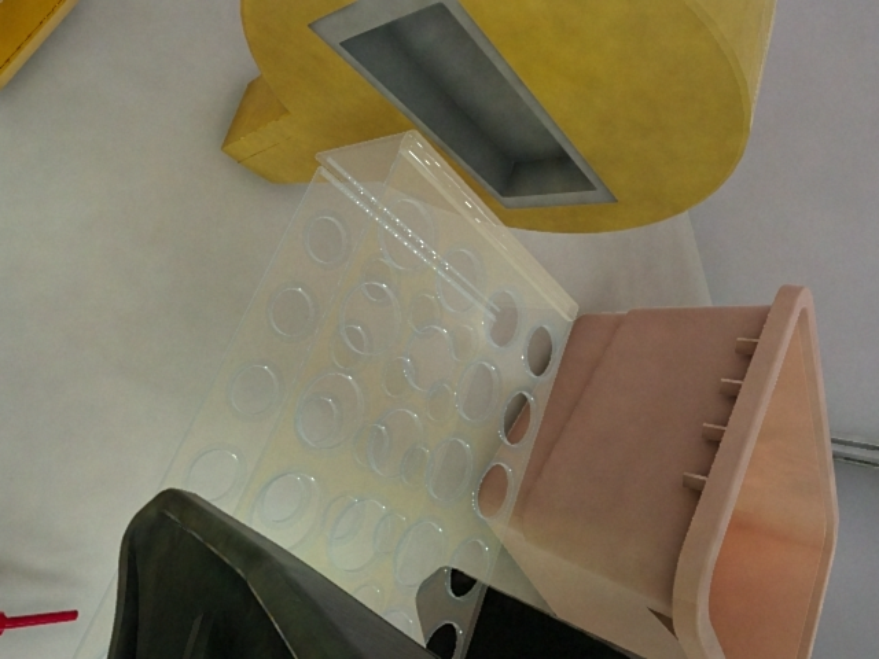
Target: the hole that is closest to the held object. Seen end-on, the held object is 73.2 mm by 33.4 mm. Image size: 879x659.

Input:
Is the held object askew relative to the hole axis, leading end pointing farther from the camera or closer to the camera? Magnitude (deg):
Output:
Farther, 5°
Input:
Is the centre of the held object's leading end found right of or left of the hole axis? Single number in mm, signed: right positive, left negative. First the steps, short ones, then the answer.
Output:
Leading end at [459, 235], hole at [479, 123]
Gap along the axis ≈ 31.6 mm
Pushed straight in, it lands at [494, 127]
Its miss has a component of 14.9 px right
Scale that way ≈ 3.78 px/mm
Offset = 14.9 / 3.78 = 3.9 mm
=> 3.9
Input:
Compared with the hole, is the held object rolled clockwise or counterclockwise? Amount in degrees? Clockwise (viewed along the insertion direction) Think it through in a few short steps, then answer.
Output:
Across its leading end, its midline runs from [361, 140] to [530, 303]
Matched to the hole, that would run from [363, 139] to [528, 303]
So it's rolled about 1° counterclockwise
=> Counterclockwise, 1°
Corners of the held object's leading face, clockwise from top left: [315, 151], [416, 126], [580, 305], [486, 301]
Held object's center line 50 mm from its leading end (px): [385, 419]
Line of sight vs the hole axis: 59°
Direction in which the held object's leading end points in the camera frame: [0.35, -0.89, 0.28]
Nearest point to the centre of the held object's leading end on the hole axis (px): [444, 230]
